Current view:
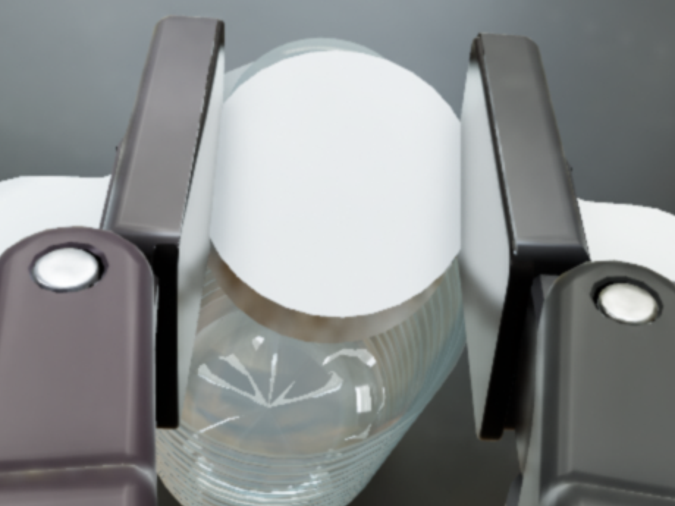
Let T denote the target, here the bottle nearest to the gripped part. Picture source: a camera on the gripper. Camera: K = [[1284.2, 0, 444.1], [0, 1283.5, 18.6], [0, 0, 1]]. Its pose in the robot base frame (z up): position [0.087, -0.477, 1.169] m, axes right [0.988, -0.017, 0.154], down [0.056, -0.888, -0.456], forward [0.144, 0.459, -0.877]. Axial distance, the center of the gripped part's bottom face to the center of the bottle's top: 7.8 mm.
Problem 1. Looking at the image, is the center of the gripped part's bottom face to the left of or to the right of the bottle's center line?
right
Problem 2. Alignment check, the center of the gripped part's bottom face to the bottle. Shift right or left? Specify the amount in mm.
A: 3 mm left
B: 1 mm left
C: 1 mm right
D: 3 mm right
A
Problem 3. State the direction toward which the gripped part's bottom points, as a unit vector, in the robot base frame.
[0.00, 0.01, -1.00]
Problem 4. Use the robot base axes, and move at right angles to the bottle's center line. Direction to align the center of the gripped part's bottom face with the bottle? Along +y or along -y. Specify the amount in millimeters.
+y, 14 mm
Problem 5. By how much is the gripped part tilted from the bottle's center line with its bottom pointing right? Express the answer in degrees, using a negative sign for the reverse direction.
0
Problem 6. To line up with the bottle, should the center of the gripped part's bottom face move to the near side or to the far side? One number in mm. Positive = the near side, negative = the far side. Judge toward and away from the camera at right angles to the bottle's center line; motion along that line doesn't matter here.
-13
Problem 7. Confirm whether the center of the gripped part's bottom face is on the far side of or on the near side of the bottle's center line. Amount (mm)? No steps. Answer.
near side, 13 mm
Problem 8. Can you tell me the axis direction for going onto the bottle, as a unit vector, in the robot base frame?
[0.00, 0.00, -1.00]
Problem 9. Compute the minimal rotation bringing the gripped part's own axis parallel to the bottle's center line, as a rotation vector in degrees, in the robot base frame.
[-1, 0, 0]
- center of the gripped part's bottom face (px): (330, 212)
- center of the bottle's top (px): (324, 128)
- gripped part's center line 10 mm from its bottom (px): (337, 183)
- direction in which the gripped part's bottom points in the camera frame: [-0.15, 0.45, 0.88]
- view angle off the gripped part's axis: 19 degrees
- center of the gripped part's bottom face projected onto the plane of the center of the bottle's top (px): (325, 234)
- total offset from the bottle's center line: 14 mm
